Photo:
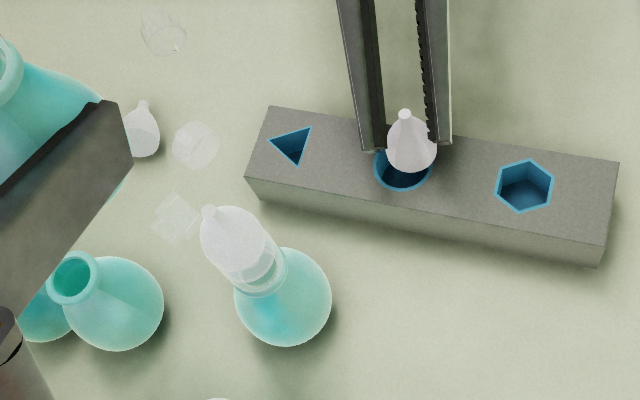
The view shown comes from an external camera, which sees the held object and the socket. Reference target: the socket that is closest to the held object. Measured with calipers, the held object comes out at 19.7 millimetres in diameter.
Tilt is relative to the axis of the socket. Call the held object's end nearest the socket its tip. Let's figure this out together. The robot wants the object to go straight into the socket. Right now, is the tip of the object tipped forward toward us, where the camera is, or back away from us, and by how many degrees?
Forward toward us, 3.9 degrees.

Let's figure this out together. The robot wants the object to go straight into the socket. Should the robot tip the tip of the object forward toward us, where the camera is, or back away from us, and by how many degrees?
Back away from us, 3.9 degrees.

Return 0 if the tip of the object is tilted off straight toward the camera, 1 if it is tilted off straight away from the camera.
0

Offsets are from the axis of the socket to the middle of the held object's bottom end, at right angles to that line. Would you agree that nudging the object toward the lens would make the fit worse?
No

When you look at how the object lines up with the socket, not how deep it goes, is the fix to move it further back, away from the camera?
No

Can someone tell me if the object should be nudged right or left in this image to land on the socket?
It should be nudged left.

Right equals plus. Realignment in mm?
-4.6 mm

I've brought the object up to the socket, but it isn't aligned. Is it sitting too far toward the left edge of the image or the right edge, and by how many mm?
The right edge, 4.6 mm
